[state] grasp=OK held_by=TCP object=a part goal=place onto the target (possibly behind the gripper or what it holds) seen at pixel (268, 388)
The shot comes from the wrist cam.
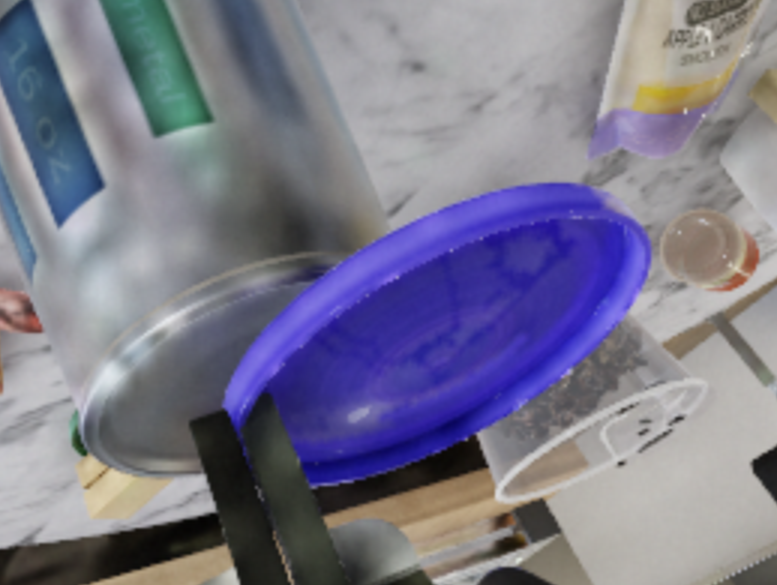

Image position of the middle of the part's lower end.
(432, 345)
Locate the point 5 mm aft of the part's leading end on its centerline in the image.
(444, 366)
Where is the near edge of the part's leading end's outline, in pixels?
(402, 220)
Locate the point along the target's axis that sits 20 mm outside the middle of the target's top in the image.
(308, 486)
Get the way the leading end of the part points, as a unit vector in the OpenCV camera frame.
[-0.39, -0.78, 0.49]
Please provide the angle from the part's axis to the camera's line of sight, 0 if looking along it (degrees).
66°
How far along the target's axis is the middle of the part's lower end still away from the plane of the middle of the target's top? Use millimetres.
0.8 mm
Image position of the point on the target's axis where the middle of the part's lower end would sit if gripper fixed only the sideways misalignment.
(270, 392)
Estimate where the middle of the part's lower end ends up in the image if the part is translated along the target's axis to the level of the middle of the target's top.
(430, 342)
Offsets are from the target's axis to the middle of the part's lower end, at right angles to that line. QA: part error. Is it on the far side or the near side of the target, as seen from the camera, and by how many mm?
Far side, 13.3 mm
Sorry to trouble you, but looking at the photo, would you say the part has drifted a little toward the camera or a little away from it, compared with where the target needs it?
away
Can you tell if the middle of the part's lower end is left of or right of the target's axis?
right
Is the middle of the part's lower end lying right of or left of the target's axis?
right
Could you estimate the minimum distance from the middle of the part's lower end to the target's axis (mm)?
34.3 mm
